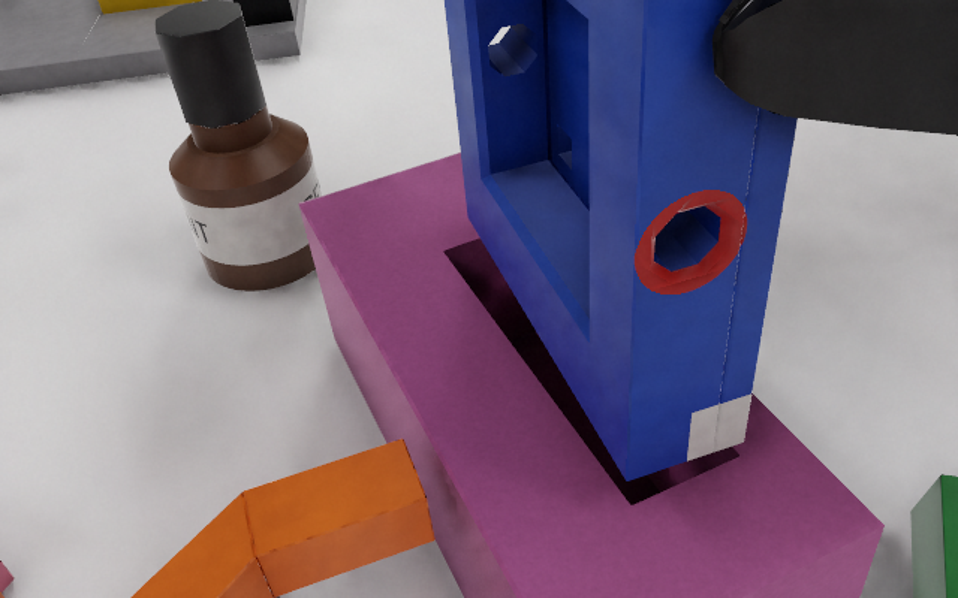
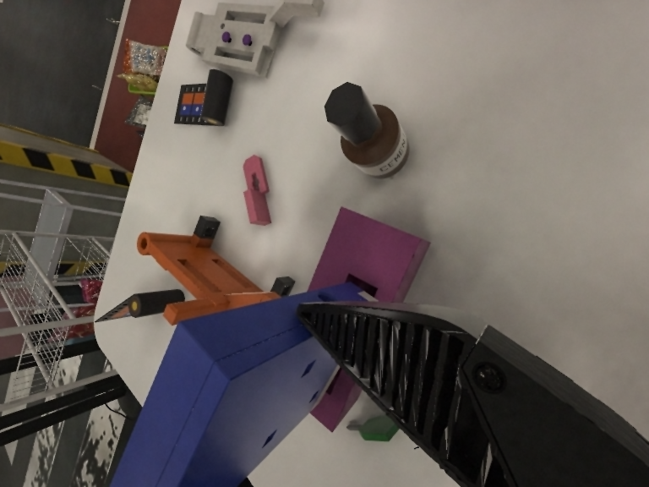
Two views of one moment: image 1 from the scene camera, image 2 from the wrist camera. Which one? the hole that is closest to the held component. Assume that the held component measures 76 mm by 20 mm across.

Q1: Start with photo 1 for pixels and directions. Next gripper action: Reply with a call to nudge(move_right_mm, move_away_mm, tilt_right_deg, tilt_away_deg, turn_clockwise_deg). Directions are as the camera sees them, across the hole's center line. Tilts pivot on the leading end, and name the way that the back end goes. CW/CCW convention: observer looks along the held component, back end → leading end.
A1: nudge(-2.7, 1.6, -1, 0, -6)
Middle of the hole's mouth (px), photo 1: [569, 338]
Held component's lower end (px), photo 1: [583, 312]
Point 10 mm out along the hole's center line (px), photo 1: [568, 298]
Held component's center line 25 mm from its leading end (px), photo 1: [582, 198]
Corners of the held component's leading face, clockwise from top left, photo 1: [467, 217], [554, 194], [745, 442], [626, 483]
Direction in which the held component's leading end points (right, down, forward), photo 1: [0.08, 0.76, 0.64]
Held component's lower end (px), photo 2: [334, 343]
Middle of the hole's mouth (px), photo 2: [339, 334]
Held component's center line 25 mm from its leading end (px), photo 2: [313, 357]
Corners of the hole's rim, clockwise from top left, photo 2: [348, 273], [377, 288], [330, 395], [305, 375]
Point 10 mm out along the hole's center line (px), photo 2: [332, 339]
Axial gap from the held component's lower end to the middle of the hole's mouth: 8.0 mm
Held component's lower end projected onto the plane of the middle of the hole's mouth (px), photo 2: [339, 339]
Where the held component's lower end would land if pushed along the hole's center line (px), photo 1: [584, 343]
